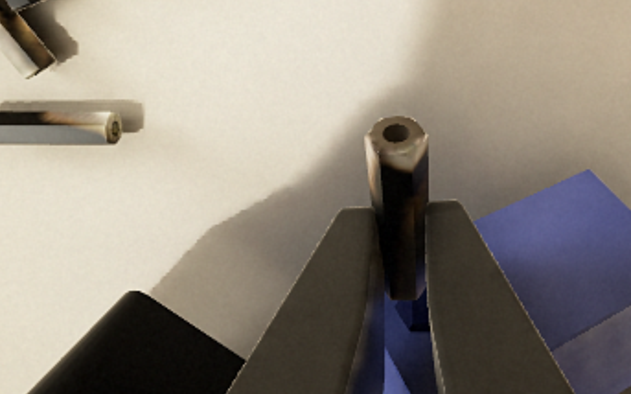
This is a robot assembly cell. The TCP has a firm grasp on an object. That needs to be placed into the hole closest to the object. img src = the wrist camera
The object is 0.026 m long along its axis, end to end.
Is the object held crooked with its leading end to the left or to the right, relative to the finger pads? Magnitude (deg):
left, 2.5 deg

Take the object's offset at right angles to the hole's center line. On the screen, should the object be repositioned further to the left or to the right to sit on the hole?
It should be repositioned further to the right.

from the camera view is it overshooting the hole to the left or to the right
to the left

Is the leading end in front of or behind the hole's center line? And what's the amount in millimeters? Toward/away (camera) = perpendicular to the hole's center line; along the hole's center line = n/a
behind, 1.7 mm

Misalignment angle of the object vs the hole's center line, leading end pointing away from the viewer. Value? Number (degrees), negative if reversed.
-0.1

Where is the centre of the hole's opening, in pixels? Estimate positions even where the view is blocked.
[427, 306]

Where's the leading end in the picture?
[404, 282]

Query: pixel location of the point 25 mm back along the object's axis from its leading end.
[396, 140]

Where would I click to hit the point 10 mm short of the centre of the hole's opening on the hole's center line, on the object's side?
[427, 259]

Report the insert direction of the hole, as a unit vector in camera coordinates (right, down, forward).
[-0.02, 0.75, 0.66]

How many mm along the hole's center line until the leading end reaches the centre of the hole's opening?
2.7 mm

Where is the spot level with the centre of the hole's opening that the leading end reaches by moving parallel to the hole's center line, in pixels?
[405, 294]
